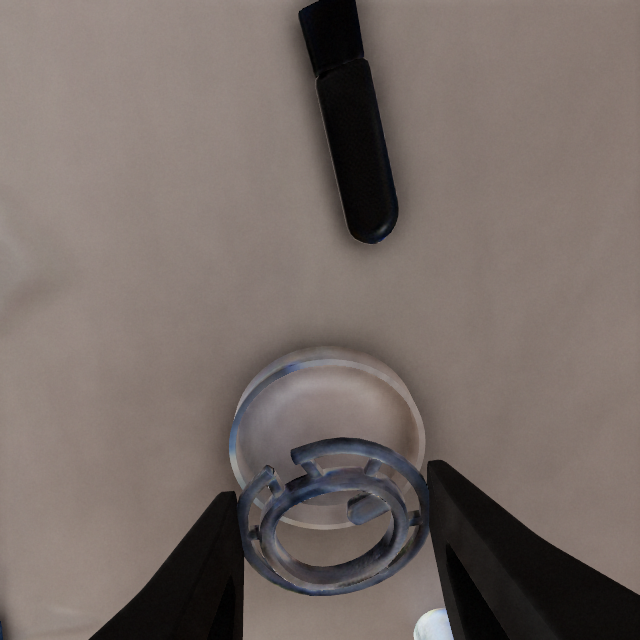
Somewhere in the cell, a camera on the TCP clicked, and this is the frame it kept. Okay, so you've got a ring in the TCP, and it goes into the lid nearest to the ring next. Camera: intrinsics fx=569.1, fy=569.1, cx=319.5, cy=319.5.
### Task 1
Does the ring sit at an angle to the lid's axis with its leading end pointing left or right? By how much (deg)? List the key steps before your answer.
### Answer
Leading end at (330, 517)
10 mm back along its center line: (334, 558)
If it were straight, that would be at (333, 554)
The difference has a component of 0.2 px right
At about 5.56 px/mm, that's 0.2 / 5.56 = 0.0 mm
Its back end leans asin(0.0 / 10) = 0° that way
So: 0°
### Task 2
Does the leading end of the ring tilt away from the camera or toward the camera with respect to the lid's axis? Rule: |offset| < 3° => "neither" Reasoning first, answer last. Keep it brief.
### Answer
If it were straight, the ring would be seen about 39° from end-on
It's seen about 45° from end-on
Its back end leans 45 - 39 = 6° away from the camera, so its leading end points toward the camera
So: toward
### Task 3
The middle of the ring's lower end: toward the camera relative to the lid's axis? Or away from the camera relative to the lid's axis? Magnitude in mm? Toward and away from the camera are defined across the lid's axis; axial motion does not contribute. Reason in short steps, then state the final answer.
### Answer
Leading end at (330, 517), lid at (327, 449)
Gap along the axis ≈ 27.0 mm
Pushed straight in, it lands at (324, 442)
Its miss has a component of 6.8 px toward the camera
Scale that way ≈ 3.59 px/mm
Offset = 6.8 / 3.59 = 1.9 mm
So: 1.9 mm toward
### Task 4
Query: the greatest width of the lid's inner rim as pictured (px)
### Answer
184
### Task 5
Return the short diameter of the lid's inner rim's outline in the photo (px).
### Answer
158
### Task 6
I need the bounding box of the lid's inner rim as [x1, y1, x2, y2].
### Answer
[235, 365, 419, 524]
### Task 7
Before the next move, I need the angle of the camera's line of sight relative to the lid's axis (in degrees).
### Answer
33
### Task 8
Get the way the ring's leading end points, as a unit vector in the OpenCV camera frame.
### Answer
[-0.05, -0.44, 0.90]
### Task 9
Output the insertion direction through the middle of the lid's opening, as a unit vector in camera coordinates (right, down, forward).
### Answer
[-0.04, -0.34, 0.94]
